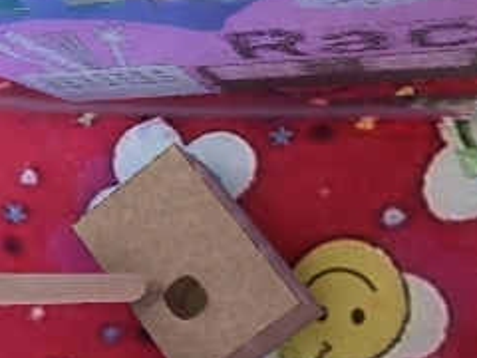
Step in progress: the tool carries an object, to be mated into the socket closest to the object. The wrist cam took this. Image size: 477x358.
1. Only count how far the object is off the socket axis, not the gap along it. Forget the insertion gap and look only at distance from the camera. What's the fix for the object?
Move it toward the camera.
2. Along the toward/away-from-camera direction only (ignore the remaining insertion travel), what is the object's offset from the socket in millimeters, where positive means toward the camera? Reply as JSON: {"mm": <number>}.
{"mm": -6.8}
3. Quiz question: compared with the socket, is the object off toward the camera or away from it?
Away from it
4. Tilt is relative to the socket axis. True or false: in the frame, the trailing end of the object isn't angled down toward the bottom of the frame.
False
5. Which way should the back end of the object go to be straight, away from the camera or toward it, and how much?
Toward the camera, 10 degrees.
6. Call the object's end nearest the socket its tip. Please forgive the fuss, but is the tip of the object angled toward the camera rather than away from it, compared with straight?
Yes
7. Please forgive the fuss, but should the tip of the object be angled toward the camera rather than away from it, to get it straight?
No
